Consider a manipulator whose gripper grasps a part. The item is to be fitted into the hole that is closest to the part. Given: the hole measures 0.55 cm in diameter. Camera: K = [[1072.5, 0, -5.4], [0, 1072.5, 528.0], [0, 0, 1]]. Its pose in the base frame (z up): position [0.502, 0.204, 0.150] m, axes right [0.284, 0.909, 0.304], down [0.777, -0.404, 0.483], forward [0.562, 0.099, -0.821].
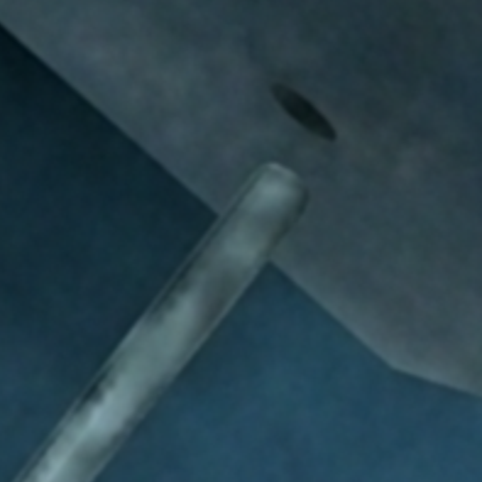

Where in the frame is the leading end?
(292, 176)
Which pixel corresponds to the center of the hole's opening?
(302, 111)
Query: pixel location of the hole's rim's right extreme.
(336, 140)
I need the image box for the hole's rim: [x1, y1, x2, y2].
[268, 82, 336, 140]
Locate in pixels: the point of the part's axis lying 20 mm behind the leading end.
(104, 415)
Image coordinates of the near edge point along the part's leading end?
(297, 171)
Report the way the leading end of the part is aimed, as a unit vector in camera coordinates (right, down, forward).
[0.60, -0.77, -0.21]
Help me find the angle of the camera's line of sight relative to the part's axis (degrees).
79.1 deg
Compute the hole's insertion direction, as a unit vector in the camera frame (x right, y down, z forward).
[0.63, -0.75, -0.21]
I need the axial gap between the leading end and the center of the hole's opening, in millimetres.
2.8 mm
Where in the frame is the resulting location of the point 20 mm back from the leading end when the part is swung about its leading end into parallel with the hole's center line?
(96, 409)
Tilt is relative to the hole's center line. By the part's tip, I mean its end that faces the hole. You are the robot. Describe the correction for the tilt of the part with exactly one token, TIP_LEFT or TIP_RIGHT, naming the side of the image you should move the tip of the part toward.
TIP_RIGHT
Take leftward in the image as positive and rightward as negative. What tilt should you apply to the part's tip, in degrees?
-2.0°
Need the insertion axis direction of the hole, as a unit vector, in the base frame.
[-0.52, 0.85, 0.00]
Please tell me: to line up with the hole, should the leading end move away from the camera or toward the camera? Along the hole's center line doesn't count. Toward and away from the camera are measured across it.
toward
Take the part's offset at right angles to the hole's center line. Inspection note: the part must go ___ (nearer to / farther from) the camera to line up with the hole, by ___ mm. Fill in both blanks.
Nearer to, 2.6 mm
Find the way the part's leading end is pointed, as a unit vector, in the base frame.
[-0.55, 0.84, -0.01]
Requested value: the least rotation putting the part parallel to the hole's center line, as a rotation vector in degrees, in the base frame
[1, 0, -2]
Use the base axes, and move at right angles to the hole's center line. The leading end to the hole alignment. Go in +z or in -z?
+z
